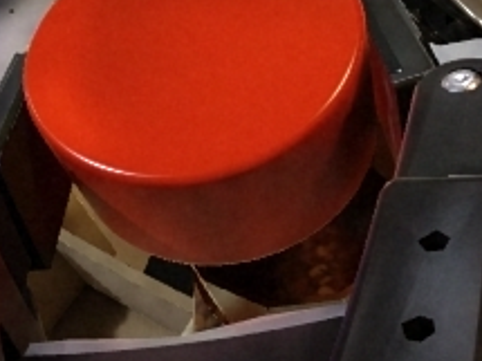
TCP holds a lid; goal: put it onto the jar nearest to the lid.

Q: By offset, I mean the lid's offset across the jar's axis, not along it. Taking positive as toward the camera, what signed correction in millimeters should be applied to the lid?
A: +8.4 mm
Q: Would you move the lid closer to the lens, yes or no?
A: Yes
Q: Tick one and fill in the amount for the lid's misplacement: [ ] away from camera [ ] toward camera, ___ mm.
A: Away from camera, 8.4 mm
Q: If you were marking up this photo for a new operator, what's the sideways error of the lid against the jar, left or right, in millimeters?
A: Left, 9.9 mm
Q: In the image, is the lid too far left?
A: Yes
